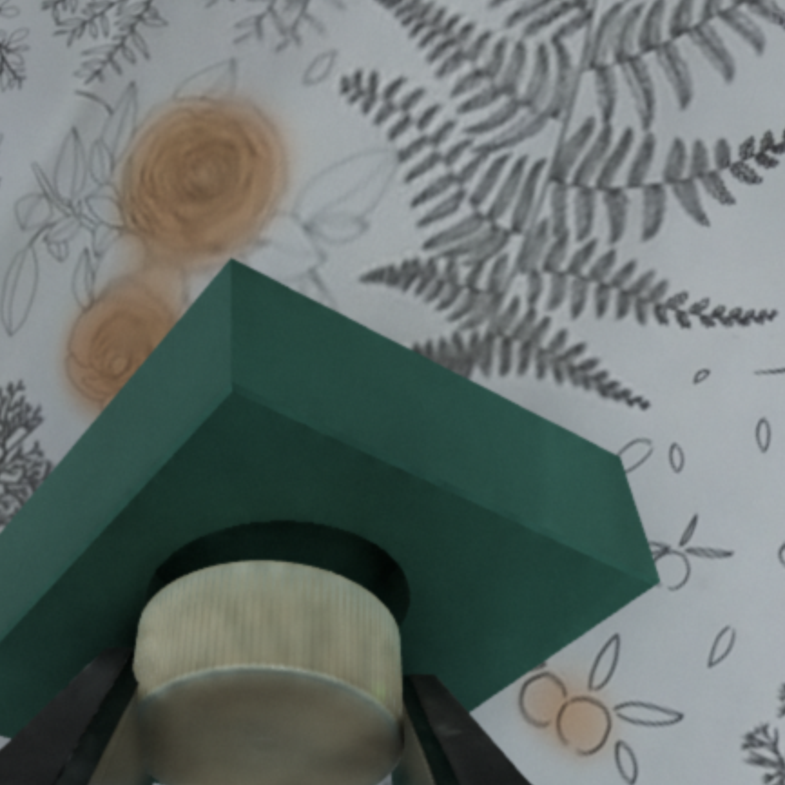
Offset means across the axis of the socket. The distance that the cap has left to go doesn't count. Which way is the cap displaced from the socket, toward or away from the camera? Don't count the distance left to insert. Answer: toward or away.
away

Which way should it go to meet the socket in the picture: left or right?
Right

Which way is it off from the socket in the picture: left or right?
Left

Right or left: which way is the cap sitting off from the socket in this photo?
left

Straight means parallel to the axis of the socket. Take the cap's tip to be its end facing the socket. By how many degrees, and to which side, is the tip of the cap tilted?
4° to the right

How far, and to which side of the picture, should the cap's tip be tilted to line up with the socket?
4° to the left
